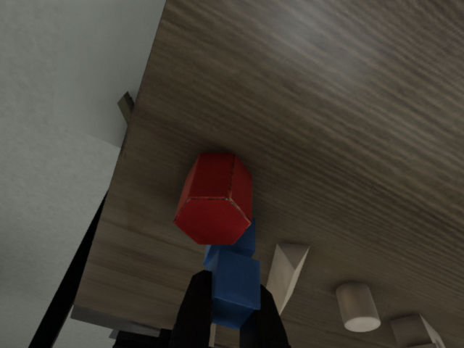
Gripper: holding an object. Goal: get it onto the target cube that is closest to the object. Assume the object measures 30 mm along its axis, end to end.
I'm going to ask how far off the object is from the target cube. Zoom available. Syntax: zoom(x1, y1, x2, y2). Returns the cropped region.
zoom(160, 180, 320, 340)
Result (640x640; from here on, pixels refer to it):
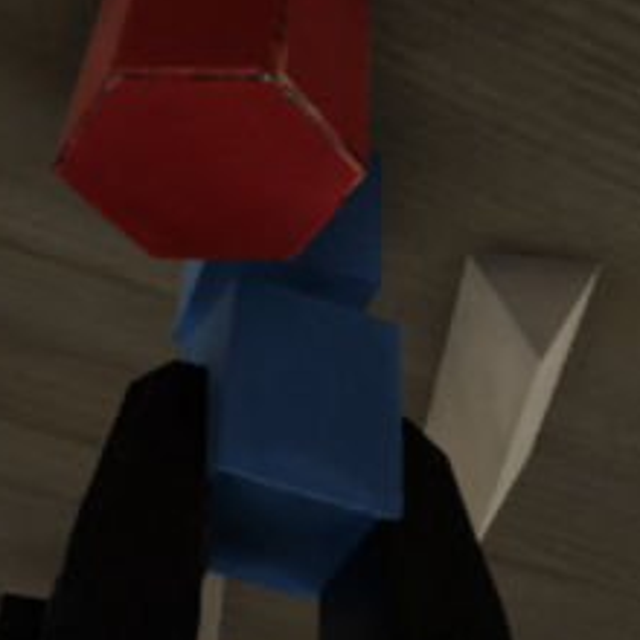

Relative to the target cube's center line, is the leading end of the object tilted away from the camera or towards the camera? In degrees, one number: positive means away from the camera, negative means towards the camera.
0

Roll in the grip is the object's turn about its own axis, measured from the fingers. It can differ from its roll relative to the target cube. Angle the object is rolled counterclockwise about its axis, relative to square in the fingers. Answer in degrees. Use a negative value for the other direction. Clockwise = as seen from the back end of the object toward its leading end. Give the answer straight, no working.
-8

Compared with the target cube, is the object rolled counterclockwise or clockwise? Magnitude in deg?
8 degrees clockwise

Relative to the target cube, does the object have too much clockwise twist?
Yes.

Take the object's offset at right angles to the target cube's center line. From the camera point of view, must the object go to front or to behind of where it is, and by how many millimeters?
To behind, 9.0 mm

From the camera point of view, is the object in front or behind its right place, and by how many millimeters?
In front, 9.0 mm

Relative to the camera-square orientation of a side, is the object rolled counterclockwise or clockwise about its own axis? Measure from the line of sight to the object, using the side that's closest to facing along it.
Clockwise

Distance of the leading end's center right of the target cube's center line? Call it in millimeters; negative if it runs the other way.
+2.1

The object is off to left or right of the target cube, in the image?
Right
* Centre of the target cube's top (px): (273, 313)
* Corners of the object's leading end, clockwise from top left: (238, 269), (403, 324), (322, 410), (170, 363)
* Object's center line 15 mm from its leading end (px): (275, 435)
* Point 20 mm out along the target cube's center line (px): (263, 424)
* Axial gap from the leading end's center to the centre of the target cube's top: 11.4 mm
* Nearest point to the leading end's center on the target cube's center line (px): (267, 374)
